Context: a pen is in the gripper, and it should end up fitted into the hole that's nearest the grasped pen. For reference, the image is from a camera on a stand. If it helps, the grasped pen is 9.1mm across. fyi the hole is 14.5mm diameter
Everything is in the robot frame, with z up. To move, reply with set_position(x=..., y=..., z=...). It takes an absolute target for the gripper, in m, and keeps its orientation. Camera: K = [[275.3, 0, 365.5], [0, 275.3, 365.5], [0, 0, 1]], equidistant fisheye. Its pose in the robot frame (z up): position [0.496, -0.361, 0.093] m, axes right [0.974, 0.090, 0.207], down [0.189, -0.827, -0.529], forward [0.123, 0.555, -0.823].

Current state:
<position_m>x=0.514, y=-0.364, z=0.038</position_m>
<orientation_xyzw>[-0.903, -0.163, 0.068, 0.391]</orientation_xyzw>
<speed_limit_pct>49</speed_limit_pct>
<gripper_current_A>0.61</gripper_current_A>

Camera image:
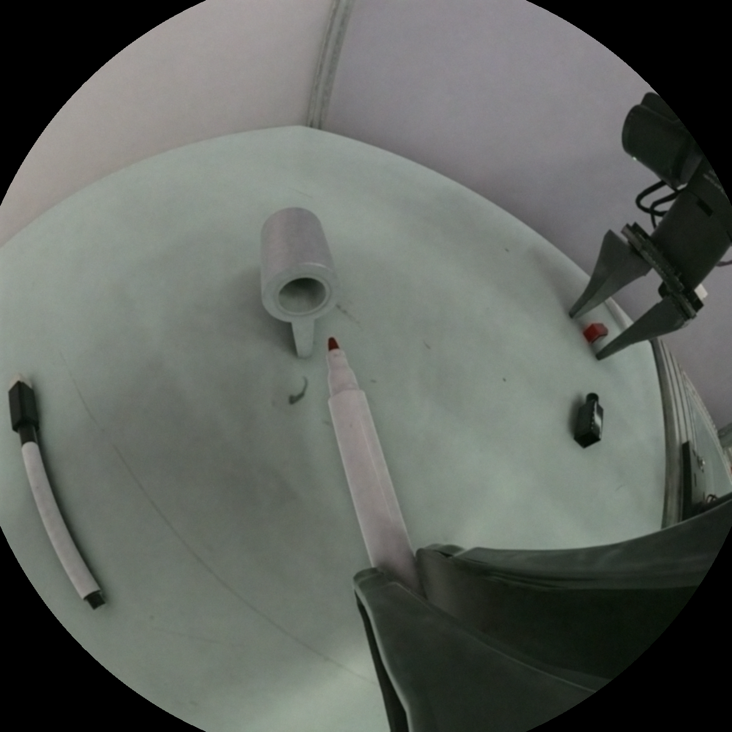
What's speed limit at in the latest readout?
49%

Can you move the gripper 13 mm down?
set_position(x=0.514, y=-0.364, z=0.025)

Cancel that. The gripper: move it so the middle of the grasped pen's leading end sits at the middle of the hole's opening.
set_position(x=0.503, y=-0.352, z=0.040)
